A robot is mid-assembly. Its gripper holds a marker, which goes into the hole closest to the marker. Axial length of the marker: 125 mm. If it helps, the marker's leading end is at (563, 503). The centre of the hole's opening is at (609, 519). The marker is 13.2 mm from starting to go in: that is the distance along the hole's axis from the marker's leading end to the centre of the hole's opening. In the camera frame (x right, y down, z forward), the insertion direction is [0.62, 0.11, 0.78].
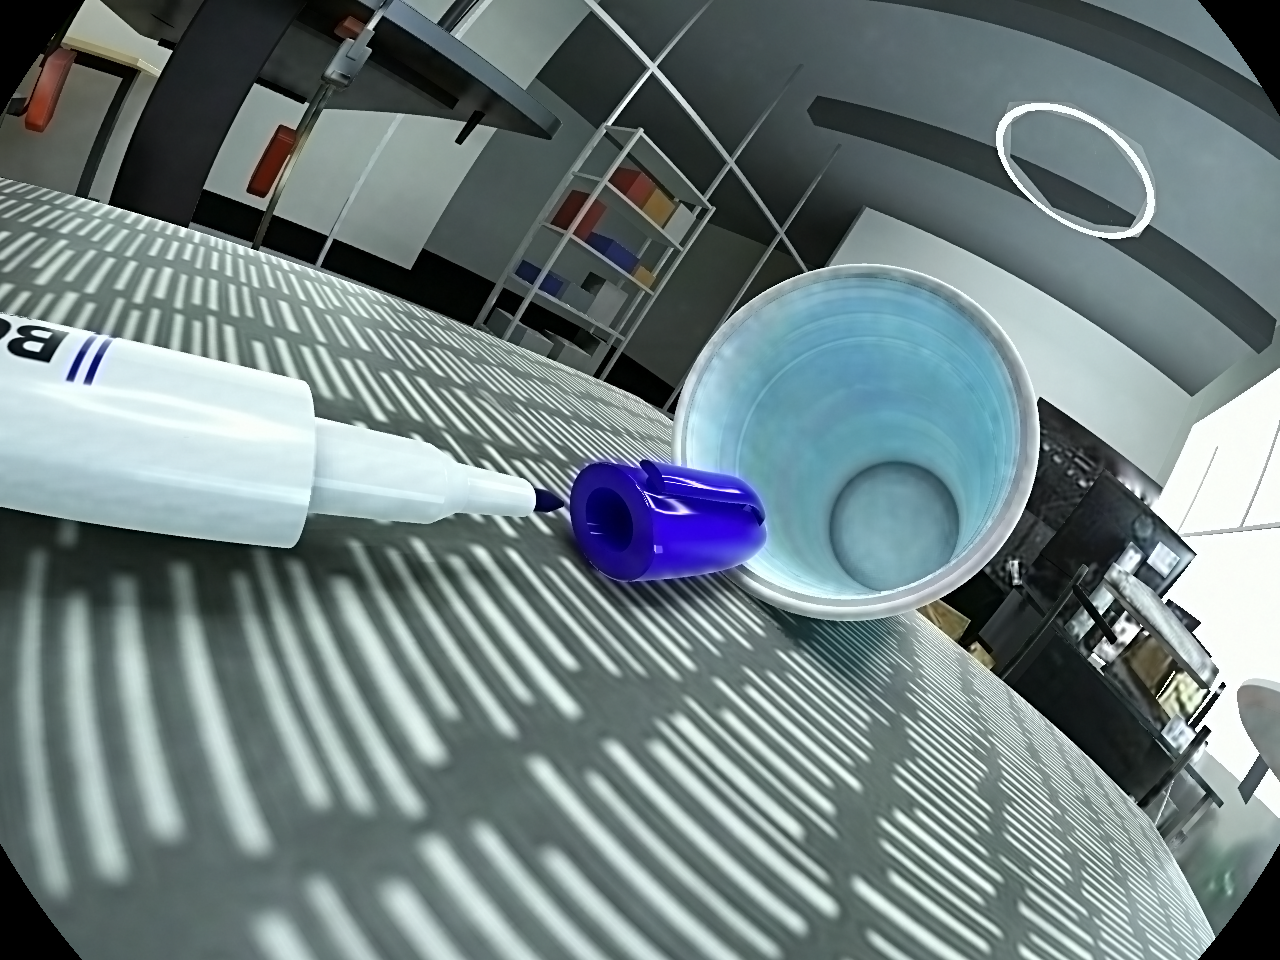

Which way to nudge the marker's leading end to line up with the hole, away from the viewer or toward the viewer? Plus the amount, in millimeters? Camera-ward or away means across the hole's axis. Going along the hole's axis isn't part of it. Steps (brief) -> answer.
Leading end at (563, 503), hole at (609, 519)
Gap along the axis ≈ 13.2 mm
Pushed straight in, it lands at (623, 510)
Its miss has a component of 13.7 px toward the viewer
Scale that way ≈ 4.62 px/mm
Offset = 13.7 / 4.62 = 3.0 mm
=> 3.0 mm away

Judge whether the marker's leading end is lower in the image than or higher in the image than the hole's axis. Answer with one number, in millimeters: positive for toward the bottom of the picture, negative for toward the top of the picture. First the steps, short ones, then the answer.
Leading end at (563, 503), hole at (609, 519)
Gap along the axis ≈ 13.2 mm
Pushed straight in, it lands at (623, 510)
Its miss has a component of 11.0 px toward the top of the picture
Scale that way ≈ 6.14 px/mm
Offset = 11.0 / 6.14 = 1.8 mm
=> -1.8

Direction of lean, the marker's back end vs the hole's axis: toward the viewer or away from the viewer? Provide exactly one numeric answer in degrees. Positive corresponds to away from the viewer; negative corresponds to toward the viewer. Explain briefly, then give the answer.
If it were straight, the marker would be seen about 47° from end-on
It's seen about 45° from end-on
Its back end leans 47 - 45 = 2° toward the viewer, so its leading end points away from the viewer
=> -2

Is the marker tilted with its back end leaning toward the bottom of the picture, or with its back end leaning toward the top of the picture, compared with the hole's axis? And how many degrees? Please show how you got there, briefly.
Leading end at (563, 503)
50 mm back along its center line: (179, 440)
If it were straight, that would be at (177, 454)
The difference has a component of 14.1 px toward the top of the picture
At about 11.19 px/mm, that's 14.1 / 11.19 = 1.3 mm
Its back end leans asin(1.3 / 50) = 1° that way, so its leading end points toward the bottom of the picture
=> 1° up
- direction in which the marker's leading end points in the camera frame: [0.59, 0.14, 0.79]
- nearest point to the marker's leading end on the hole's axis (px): (548, 514)
